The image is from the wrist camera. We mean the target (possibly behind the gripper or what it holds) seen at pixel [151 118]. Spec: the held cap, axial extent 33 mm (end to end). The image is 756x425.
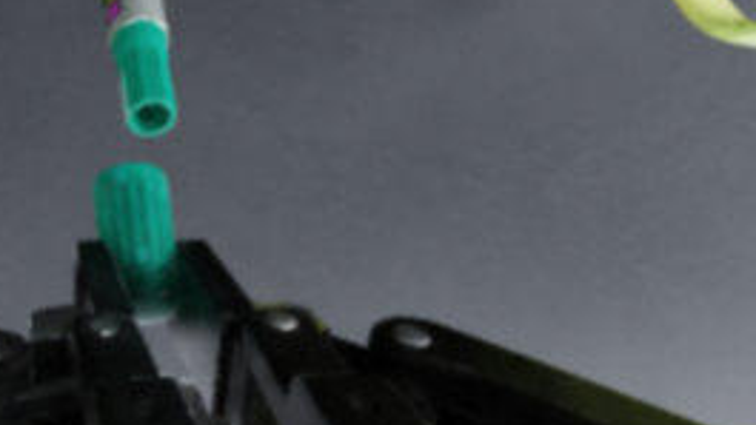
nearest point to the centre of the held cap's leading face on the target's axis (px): (163, 192)
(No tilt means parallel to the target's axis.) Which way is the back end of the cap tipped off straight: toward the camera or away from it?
The back end is tipped away from the camera.
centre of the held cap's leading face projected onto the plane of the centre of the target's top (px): (119, 109)
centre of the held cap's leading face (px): (128, 184)
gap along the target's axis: 26 mm
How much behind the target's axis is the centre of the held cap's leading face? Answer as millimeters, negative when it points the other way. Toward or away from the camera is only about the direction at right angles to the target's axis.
-5
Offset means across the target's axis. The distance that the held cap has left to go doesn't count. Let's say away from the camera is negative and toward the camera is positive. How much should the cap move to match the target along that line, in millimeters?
-5 mm
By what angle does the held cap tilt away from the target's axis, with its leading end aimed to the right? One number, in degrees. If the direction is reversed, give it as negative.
0
